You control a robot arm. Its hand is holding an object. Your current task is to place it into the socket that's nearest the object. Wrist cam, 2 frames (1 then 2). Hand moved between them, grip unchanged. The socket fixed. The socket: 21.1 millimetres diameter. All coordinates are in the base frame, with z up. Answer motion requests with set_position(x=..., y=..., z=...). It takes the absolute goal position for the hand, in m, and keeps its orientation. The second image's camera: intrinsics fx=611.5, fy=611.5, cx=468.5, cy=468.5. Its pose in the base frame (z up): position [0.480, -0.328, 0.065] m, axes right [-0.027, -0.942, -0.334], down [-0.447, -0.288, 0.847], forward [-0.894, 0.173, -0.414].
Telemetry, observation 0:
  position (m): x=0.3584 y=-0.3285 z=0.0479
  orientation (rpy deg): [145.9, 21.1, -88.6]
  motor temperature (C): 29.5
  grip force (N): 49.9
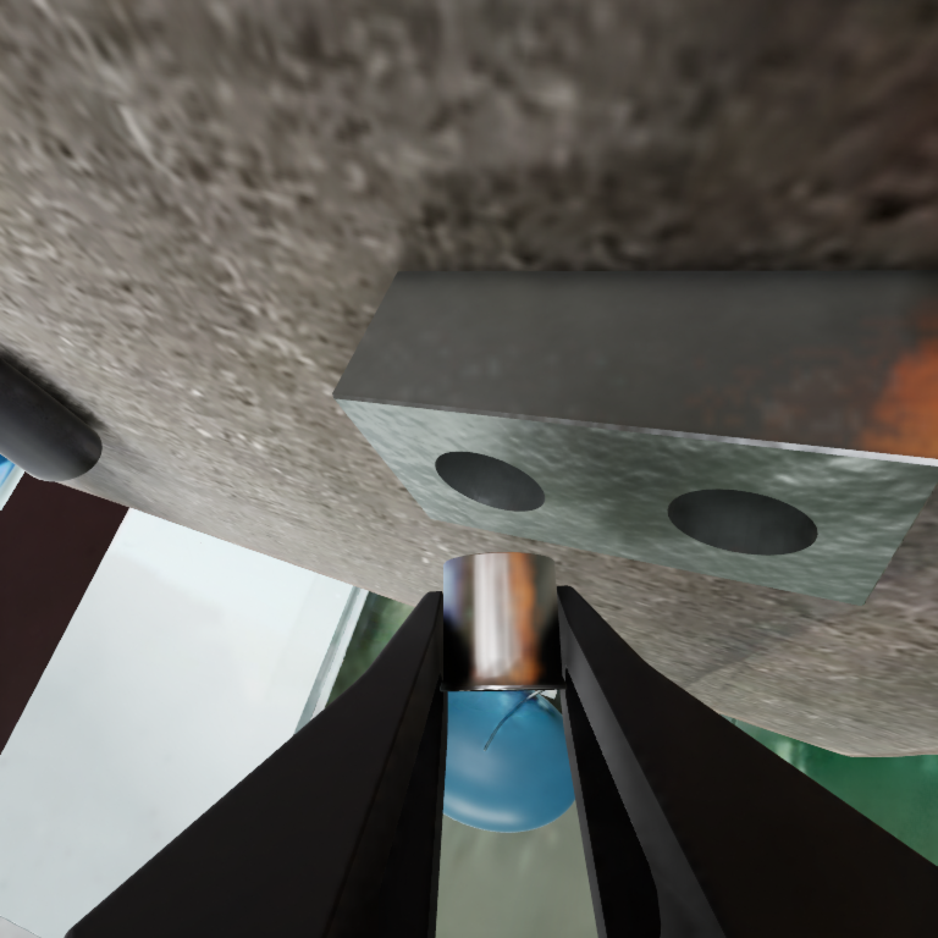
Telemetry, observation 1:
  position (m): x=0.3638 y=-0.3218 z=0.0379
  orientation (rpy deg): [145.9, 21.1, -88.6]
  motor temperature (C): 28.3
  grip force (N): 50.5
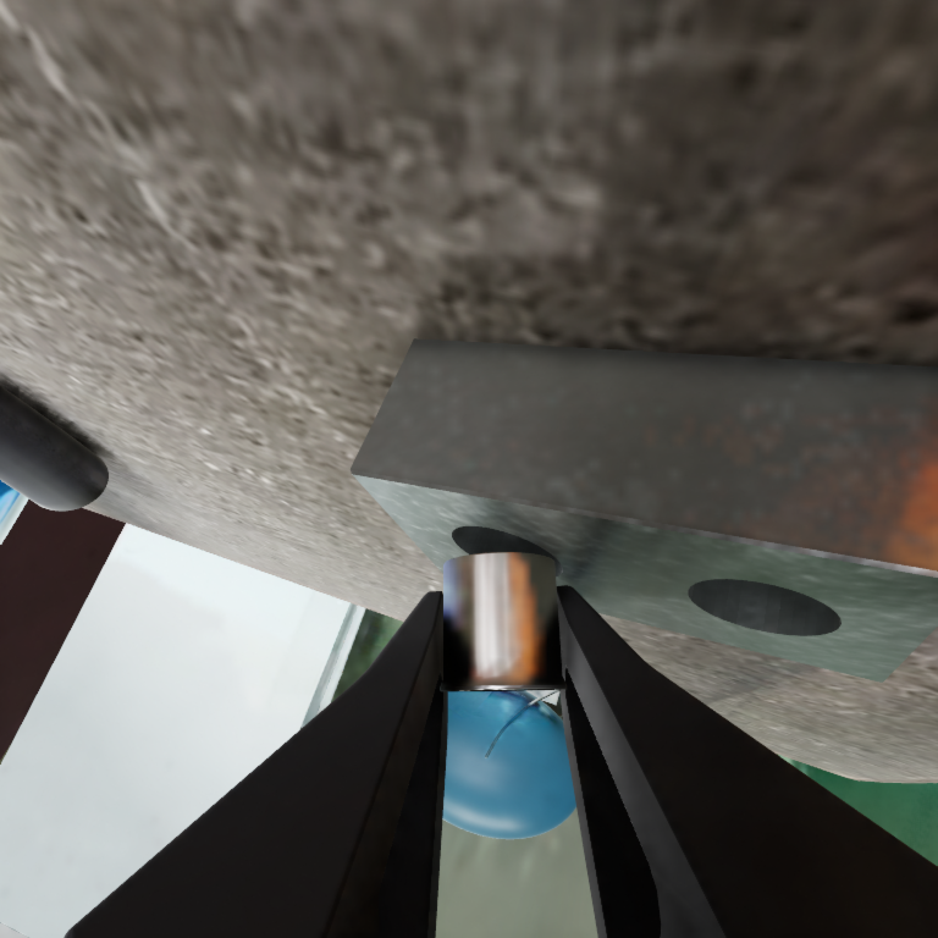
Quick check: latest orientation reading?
[145.9, 21.1, -88.6]

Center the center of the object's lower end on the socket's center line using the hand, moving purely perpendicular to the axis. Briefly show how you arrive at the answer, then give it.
Now at x=0.3638 y=-0.3218 z=0.0379
Move by x=-0.0048 y=-0.0002 z=0.0000
x: 0.3638 - 0.0048 = 0.3590
y: -0.3218 - 0.0002 = -0.3220
z: 0.0379 + 0.0000 = 0.0379
=> set_position(x=0.3590, y=-0.3220, z=0.0379)

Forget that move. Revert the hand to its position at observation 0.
set_position(x=0.3584, y=-0.3285, z=0.0479)
